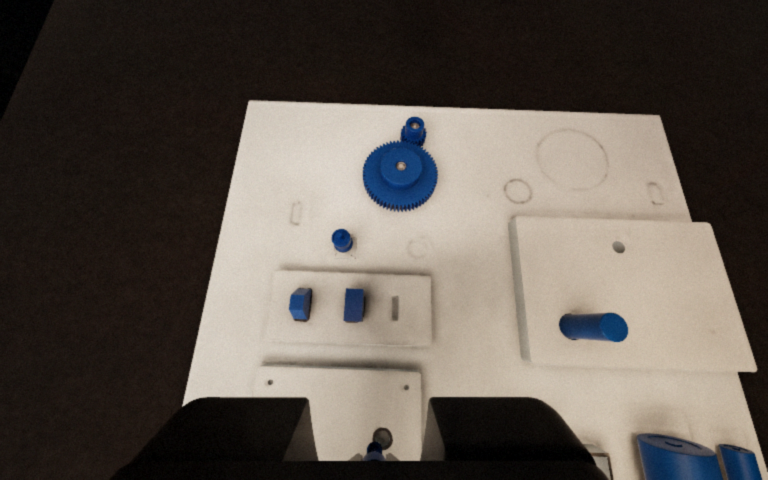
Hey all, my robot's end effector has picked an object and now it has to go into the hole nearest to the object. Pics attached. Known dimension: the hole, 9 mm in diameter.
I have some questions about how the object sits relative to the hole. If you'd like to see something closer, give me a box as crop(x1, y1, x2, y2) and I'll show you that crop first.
crop(340, 380, 440, 480)
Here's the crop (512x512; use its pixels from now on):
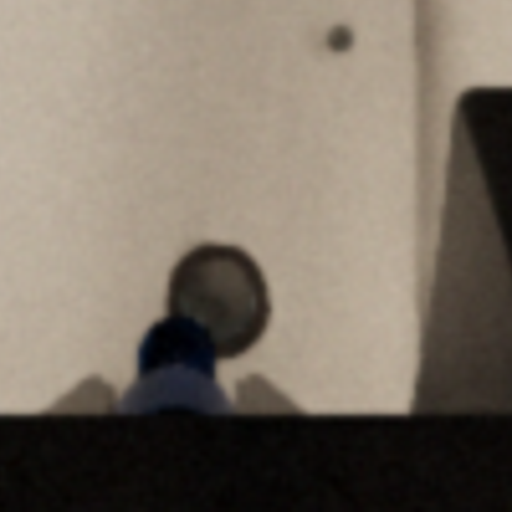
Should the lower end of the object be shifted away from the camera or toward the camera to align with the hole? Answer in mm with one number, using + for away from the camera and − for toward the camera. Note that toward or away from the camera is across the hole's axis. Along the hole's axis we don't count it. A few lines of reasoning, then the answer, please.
Leading end at x=176, y=358, hole at x=217, y=301
Gap along the axis ≈ 31.6 mm
Pushed straight in, it lands at x=182, y=246
Its miss has a component of 54.3 px toward the camera
Scale that way ≈ 9.38 px/mm
Offset = 54.3 / 9.38 = 5.8 mm
Answer: 5.8
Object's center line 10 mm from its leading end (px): x=175, y=406
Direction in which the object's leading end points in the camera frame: [-0.02, 0.27, 0.96]
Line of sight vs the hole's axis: 19°
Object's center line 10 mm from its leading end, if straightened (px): x=174, y=403
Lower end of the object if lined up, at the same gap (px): x=219, y=425
